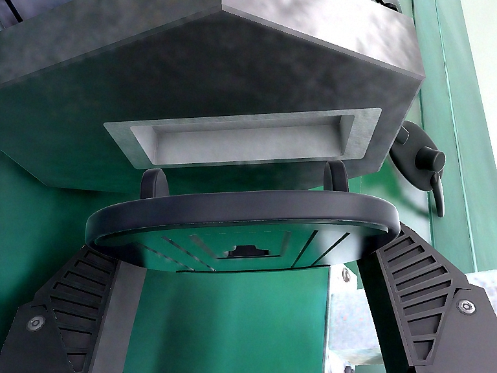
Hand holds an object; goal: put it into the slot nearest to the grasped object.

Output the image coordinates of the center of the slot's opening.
(244, 142)
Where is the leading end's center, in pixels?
(243, 165)
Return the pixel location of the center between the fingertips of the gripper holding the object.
(248, 206)
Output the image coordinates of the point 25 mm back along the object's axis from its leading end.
(246, 240)
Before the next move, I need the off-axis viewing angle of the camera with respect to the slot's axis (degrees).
61.0°
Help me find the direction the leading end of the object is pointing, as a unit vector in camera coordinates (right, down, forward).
[-0.04, -0.96, 0.27]
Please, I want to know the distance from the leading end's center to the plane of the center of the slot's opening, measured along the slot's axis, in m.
0.007 m
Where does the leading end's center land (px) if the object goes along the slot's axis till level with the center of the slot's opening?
(243, 146)
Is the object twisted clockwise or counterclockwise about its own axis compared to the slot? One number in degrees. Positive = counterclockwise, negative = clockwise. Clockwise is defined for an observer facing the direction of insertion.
-1.4
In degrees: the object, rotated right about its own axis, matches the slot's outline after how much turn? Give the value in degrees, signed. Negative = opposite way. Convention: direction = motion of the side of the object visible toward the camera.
-1.4
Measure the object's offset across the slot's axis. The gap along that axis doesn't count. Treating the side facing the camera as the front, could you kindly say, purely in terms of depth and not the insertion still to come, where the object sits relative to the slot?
Behind it
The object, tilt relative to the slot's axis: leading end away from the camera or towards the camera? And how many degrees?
Towards, 7.5°
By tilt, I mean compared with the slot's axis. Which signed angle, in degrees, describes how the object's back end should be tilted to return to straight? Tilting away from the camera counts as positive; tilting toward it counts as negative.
-7.5°
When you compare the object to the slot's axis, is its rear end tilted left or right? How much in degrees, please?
Right, 1.1°
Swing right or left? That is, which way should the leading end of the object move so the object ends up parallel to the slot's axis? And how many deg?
Right, 1.1°
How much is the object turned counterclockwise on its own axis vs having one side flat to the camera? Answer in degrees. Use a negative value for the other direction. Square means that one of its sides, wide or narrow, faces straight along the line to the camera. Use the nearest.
2.4
